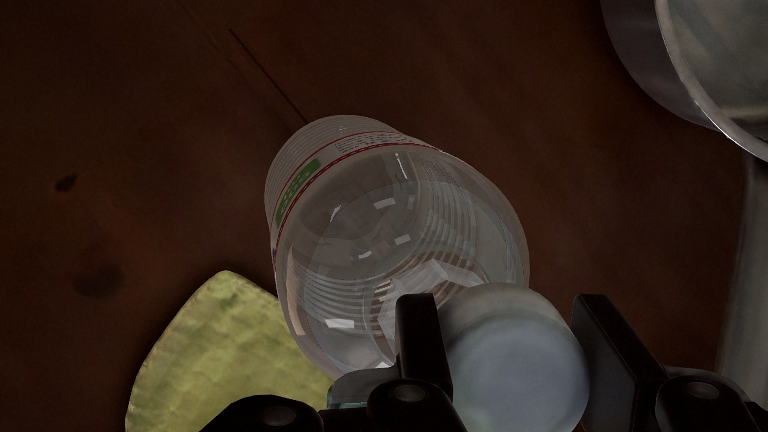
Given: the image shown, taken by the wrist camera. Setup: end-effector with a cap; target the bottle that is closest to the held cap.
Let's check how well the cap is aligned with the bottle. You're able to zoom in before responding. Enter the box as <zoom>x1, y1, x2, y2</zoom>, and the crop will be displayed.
<zoom>340, 132, 640, 432</zoom>
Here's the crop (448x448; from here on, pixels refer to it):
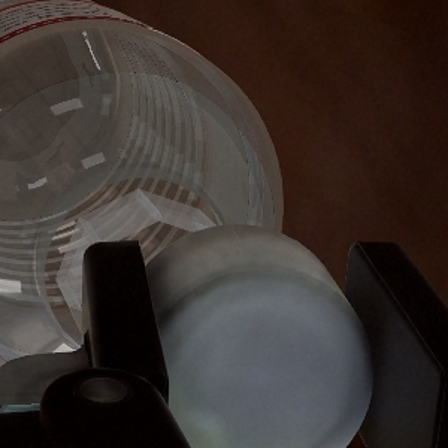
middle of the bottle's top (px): [161, 299]
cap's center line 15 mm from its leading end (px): [252, 378]
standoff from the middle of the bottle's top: 6.4 mm
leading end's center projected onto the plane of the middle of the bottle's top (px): [218, 317]

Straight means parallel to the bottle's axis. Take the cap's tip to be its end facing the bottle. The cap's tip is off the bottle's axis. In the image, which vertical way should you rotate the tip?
Down

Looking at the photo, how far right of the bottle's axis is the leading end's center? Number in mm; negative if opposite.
7.9

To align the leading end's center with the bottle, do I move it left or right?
left

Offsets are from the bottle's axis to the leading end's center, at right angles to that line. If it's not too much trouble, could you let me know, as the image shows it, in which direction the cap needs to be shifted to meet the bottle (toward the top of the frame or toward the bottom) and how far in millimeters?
Toward the top of the frame, 2.9 mm

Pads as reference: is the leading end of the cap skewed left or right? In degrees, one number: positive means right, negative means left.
0

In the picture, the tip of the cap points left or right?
right
